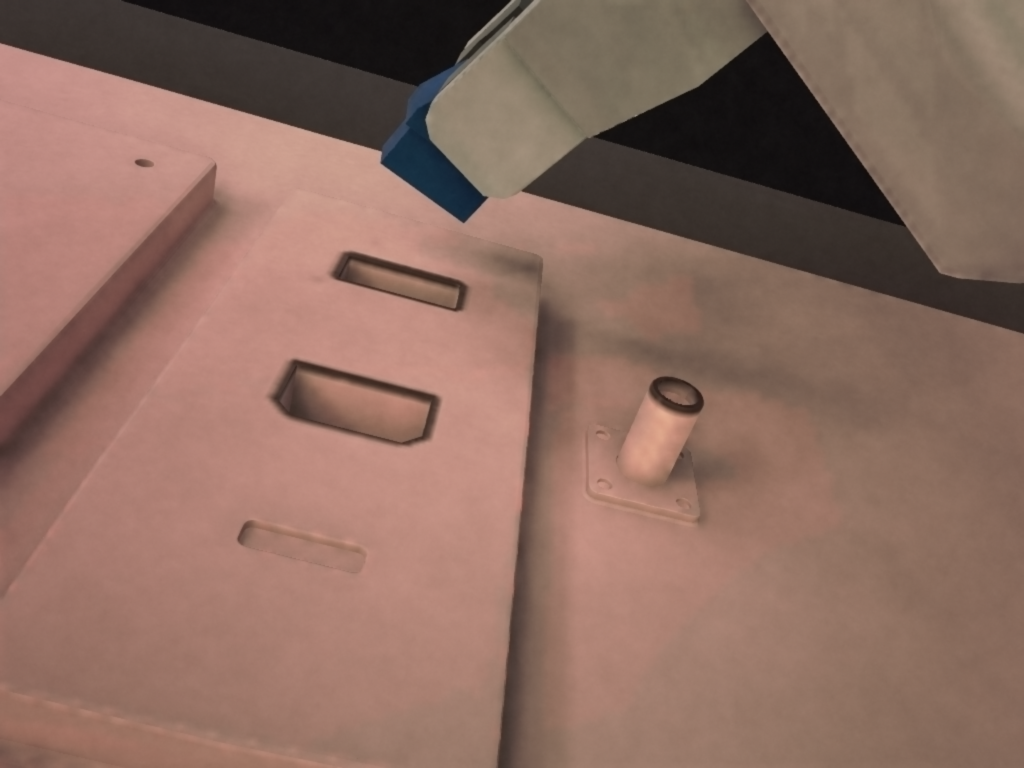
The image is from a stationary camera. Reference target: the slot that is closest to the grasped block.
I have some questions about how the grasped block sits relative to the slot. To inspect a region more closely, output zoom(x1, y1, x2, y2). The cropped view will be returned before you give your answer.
zoom(260, 130, 500, 370)
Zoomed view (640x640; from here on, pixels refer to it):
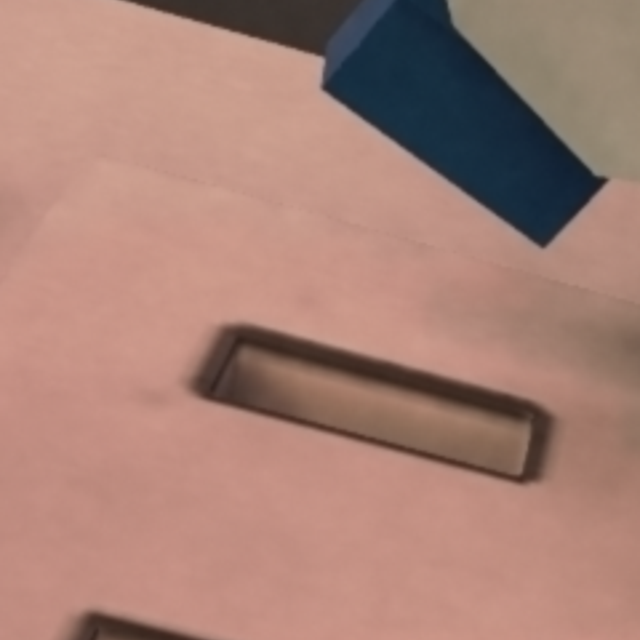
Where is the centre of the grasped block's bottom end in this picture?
(436, 147)
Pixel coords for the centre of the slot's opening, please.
(377, 403)
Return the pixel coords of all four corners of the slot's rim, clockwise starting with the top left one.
(238, 332), (537, 413), (522, 476), (209, 392)
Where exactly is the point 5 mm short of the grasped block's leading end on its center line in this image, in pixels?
(486, 92)
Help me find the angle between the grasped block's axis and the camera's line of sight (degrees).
67 deg
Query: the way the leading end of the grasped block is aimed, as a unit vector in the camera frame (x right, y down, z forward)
[-0.66, 0.59, 0.46]
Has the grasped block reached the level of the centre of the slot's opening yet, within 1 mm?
no
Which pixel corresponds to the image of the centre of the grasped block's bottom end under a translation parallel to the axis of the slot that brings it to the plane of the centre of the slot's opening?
(390, 351)
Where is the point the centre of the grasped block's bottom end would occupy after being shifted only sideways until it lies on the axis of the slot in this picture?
(425, 194)
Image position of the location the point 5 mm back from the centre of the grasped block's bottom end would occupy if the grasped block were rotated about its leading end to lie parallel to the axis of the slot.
(453, 74)
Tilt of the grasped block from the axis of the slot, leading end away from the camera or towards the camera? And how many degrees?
away, 3 deg
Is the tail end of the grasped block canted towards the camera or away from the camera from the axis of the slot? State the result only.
towards
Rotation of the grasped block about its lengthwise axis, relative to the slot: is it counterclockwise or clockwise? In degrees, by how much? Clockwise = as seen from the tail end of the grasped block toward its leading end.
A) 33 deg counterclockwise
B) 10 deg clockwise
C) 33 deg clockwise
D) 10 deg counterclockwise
D
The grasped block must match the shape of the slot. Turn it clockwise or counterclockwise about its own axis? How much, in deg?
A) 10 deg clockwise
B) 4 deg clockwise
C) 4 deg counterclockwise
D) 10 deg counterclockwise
A
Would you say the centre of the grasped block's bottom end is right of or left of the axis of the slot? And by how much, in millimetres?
0.0 mm
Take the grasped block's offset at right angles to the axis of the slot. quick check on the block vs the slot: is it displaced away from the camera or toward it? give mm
away from the camera, 7.3 mm
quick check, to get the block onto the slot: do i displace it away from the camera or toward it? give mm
toward the camera, 7.3 mm
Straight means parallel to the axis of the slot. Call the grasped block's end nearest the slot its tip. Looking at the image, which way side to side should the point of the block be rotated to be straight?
Right
